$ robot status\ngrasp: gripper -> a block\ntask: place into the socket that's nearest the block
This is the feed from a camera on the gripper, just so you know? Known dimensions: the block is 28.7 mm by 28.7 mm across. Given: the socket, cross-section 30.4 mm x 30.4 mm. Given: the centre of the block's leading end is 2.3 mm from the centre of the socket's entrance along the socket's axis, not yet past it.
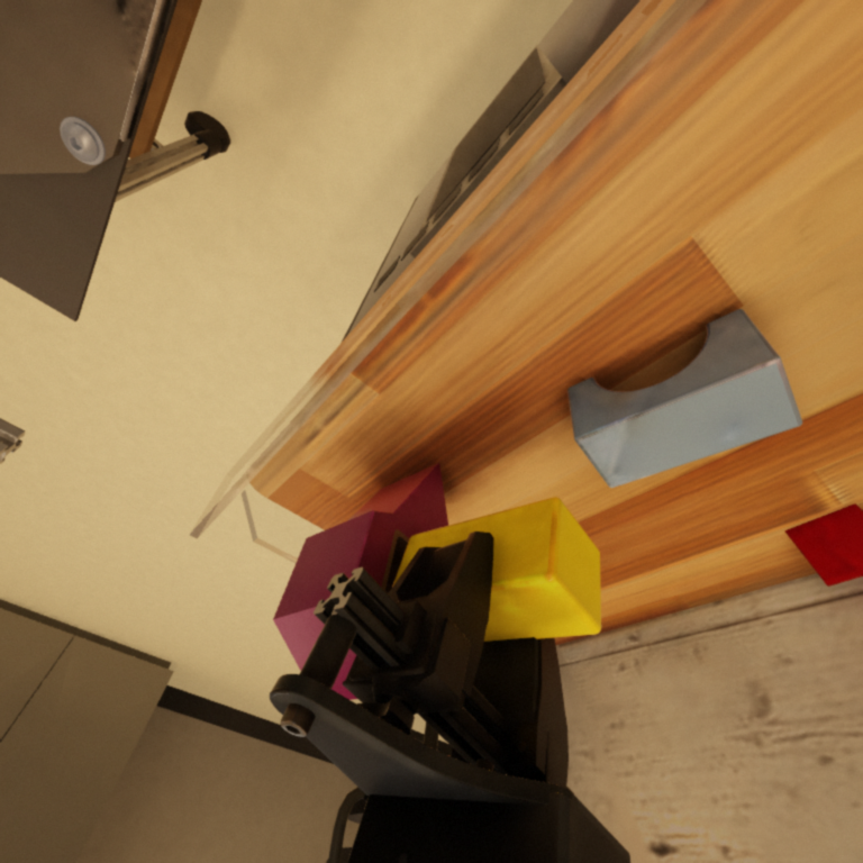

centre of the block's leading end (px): [421, 590]
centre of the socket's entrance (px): [417, 591]
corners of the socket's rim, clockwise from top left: [398, 534], [446, 575], [437, 652], [380, 612]
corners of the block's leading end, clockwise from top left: [409, 534], [453, 577], [435, 649], [383, 604]
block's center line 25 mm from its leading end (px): [478, 580]
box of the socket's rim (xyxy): [380, 534, 446, 652]
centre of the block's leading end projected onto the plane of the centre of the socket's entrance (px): [417, 591]
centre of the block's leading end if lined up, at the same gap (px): [421, 590]

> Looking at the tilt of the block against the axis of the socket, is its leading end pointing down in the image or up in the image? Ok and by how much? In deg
4° up

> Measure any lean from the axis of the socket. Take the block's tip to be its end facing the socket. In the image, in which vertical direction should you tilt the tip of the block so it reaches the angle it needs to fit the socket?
Down

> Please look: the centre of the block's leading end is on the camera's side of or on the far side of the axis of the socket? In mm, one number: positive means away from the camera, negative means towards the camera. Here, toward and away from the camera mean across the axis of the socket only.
+0.1

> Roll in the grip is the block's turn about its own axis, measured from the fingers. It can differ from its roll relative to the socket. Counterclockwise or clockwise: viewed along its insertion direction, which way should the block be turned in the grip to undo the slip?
It should be turned clockwise in the grip.

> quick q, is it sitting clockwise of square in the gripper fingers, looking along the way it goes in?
no

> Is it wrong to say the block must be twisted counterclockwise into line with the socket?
No

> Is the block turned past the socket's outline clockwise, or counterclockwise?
clockwise

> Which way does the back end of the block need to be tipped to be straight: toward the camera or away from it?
The back end needs to be tipped away from the camera.
